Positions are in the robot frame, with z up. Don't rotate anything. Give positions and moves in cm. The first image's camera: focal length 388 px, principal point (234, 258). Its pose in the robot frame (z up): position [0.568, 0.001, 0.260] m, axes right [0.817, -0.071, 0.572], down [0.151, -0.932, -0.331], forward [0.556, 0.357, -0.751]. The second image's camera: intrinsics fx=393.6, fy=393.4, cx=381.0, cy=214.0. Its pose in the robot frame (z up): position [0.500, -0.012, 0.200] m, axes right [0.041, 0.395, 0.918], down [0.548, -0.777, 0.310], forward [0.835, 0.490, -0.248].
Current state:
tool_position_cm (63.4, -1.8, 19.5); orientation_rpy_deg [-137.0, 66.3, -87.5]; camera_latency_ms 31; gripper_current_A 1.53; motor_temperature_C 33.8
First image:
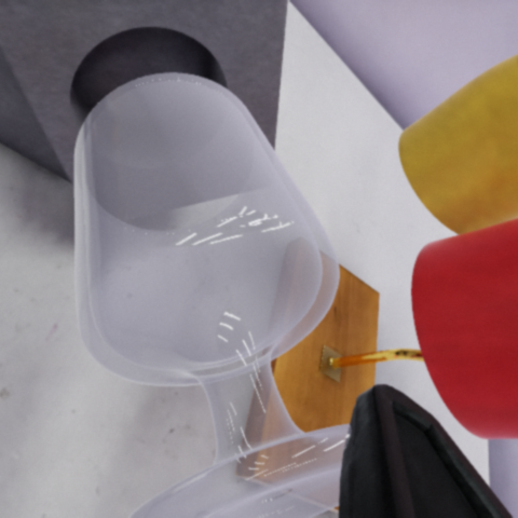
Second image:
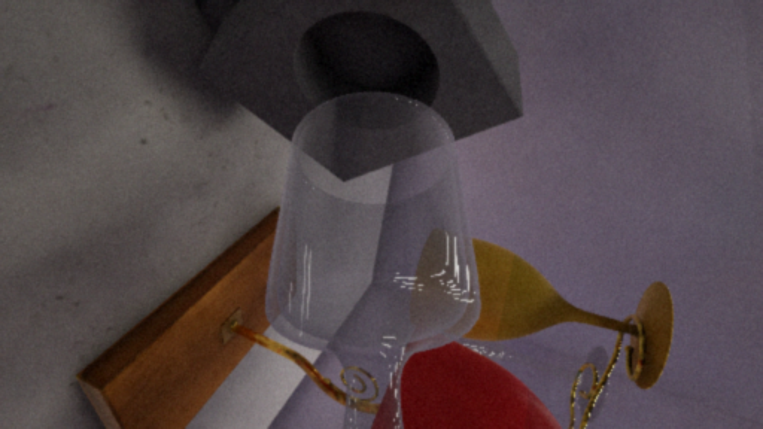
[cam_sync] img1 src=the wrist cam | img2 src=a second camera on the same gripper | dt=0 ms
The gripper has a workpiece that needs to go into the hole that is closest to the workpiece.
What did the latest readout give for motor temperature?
33.8 C

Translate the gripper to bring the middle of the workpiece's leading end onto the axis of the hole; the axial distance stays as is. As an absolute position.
(64.1, -2.1, 18.5)

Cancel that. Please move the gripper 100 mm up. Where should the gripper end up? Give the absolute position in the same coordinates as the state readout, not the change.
(63.4, -1.8, 29.5)
